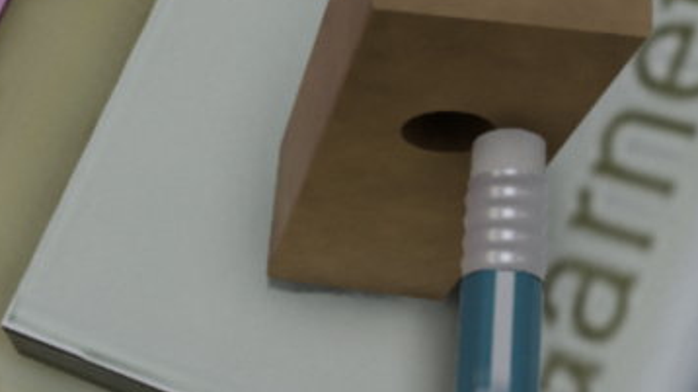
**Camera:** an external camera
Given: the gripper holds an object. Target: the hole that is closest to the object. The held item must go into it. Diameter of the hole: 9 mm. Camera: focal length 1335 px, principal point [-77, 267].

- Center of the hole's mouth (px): [448, 132]
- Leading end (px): [509, 139]
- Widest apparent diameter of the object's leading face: 73 px
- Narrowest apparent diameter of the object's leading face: 30 px
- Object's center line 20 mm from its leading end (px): [499, 330]

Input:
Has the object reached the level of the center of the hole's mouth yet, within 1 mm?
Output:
Yes
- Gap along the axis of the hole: 0.5 mm
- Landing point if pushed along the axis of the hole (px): [509, 134]

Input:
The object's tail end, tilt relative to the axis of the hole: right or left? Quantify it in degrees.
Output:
0°

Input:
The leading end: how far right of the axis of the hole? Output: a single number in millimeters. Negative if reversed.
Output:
5.6
